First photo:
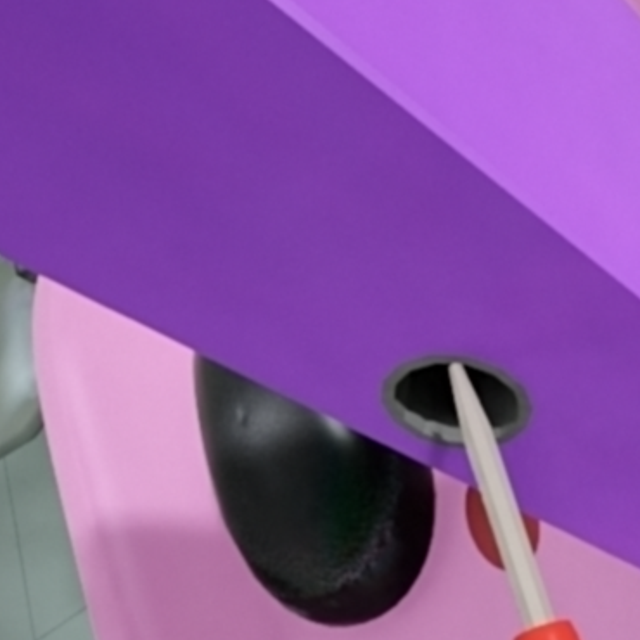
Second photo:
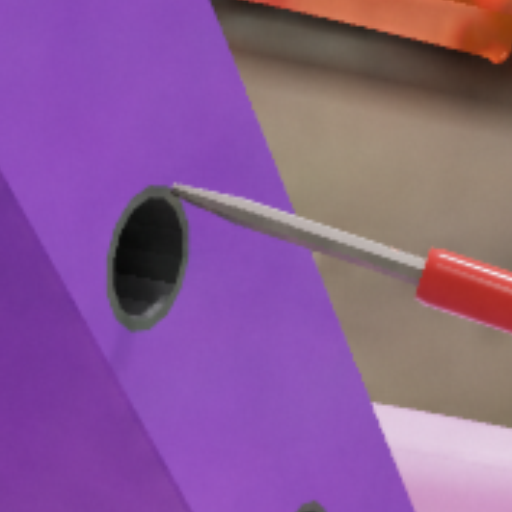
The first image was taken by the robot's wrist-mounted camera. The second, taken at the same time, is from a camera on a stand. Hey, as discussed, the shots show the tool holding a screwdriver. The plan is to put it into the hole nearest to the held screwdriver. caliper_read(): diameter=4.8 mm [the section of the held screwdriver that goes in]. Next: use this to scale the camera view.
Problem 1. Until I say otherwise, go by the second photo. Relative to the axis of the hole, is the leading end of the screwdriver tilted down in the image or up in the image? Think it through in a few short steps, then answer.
Leading end at (172, 188)
20 mm back along its center line: (400, 265)
If it were straight, that would be at (388, 223)
The difference has a component of 38.7 px down in the image
At about 12.52 px/mm, that's 38.7 / 12.52 = 3.1 mm
Its rear end leans asin(3.1 / 20) = 9° that way, so its leading end points up in the image
Answer: up
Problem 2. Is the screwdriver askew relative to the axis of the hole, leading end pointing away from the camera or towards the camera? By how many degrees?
towards, 20 deg
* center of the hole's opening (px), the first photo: (457, 405)
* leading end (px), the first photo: (455, 366)
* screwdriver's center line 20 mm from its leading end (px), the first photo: (533, 605)
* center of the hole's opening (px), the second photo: (149, 258)
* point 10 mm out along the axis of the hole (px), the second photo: (252, 277)
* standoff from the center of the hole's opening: 1.1 mm
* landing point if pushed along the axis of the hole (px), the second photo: (161, 186)
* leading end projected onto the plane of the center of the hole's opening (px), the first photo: (456, 356)
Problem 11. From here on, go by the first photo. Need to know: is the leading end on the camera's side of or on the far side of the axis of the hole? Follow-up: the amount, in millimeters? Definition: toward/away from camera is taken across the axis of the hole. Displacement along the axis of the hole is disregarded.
camera's side, 6.0 mm
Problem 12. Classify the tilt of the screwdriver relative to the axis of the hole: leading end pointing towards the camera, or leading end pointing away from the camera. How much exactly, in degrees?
towards, 8 deg
